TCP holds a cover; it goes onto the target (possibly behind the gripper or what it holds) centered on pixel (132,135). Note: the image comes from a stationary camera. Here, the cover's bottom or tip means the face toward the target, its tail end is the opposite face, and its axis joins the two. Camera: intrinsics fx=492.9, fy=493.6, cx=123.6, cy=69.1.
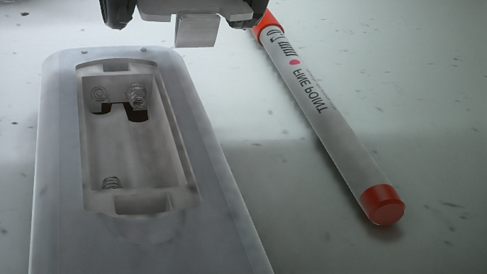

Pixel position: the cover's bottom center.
x=193, y=46
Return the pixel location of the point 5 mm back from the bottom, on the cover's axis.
x=196, y=27
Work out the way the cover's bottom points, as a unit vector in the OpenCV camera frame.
[-0.06, 0.84, 0.54]
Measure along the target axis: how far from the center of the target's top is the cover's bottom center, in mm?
25.1 mm
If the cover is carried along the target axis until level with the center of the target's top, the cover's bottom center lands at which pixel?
x=186, y=135
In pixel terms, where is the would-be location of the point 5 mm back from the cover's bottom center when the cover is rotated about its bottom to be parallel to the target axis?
x=195, y=26
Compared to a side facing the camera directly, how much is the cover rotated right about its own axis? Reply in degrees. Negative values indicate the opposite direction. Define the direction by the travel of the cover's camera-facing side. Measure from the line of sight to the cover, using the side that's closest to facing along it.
+19
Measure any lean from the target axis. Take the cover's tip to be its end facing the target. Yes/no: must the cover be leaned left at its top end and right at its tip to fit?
yes
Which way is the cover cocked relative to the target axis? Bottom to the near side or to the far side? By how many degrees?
far side, 3°
